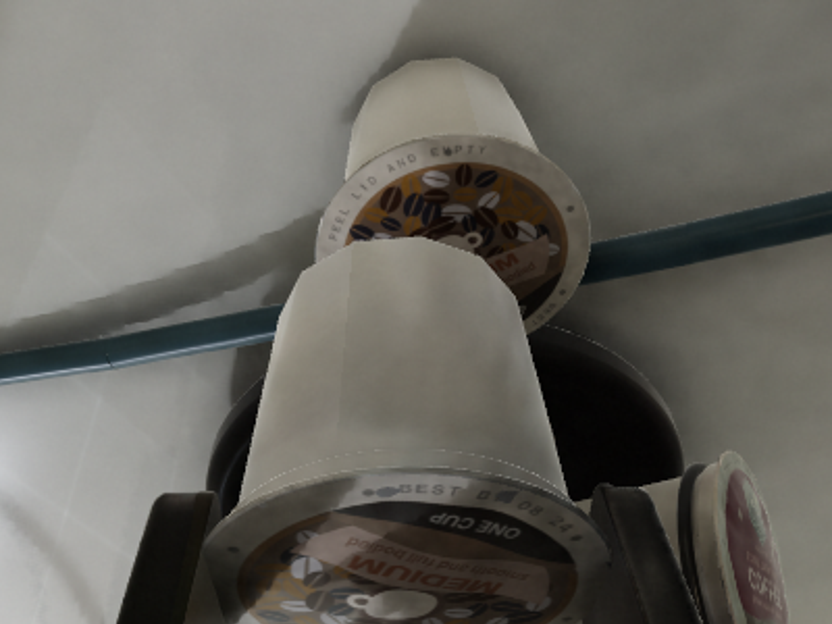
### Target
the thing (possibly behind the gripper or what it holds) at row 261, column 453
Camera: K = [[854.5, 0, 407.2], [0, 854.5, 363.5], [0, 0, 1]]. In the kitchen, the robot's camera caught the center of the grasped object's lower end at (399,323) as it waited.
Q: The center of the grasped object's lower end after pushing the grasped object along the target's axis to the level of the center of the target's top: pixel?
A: (394,232)

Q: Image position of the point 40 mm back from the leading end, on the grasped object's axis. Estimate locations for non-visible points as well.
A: (404,552)

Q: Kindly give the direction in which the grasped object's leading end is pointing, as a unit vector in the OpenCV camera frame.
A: [-0.02, -0.75, 0.66]

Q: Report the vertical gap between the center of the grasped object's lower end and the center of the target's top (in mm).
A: 24 mm

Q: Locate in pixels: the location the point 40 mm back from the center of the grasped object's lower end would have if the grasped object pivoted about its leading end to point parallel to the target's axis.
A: (412,538)

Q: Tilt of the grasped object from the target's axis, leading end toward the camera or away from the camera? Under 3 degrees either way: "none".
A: toward

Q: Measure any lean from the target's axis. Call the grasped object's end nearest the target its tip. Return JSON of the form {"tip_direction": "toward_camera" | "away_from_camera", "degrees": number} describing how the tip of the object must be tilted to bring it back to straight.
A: {"tip_direction": "away_from_camera", "degrees": 4}

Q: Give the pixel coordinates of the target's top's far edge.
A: (460,360)

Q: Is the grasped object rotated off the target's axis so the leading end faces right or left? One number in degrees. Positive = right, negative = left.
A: 2

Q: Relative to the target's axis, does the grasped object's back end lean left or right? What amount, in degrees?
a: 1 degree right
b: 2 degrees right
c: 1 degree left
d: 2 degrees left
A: d

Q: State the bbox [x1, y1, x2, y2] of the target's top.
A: [316, 138, 591, 360]

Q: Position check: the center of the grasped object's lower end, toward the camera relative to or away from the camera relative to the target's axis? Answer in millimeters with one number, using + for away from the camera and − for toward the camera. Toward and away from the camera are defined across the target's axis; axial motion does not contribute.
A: -8

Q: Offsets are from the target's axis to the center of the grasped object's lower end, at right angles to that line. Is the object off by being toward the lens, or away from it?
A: Toward the lens, 8 mm.
